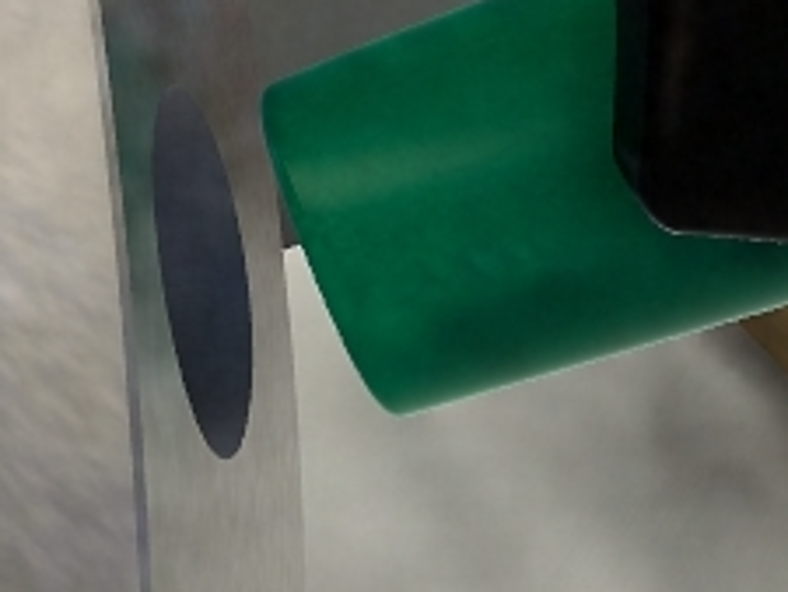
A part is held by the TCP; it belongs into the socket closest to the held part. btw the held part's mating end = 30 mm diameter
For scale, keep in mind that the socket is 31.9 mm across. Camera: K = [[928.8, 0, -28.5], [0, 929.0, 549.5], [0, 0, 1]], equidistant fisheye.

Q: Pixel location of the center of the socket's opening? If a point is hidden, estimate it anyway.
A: (211, 270)

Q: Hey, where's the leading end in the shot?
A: (333, 251)

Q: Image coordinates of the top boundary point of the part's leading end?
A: (264, 90)

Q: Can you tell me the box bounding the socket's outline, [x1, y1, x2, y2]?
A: [152, 86, 252, 459]

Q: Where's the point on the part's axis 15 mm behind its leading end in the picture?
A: (498, 191)

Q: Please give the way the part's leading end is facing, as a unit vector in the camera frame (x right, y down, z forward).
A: [-0.78, 0.24, 0.59]

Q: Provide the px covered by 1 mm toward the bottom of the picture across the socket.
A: 11.8

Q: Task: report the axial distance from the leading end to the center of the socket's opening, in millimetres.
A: 10.3

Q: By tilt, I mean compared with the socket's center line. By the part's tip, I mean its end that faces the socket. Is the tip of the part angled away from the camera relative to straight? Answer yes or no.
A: yes

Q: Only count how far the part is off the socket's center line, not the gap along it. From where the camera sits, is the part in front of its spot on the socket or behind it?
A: behind

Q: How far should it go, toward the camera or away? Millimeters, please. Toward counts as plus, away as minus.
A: +2.2 mm

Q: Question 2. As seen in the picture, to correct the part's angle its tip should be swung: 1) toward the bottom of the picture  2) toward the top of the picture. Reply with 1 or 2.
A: 2

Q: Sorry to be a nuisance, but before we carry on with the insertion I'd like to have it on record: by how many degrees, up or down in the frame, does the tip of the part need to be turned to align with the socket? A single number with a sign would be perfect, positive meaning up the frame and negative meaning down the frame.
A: +14°

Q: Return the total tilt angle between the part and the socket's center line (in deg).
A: 15
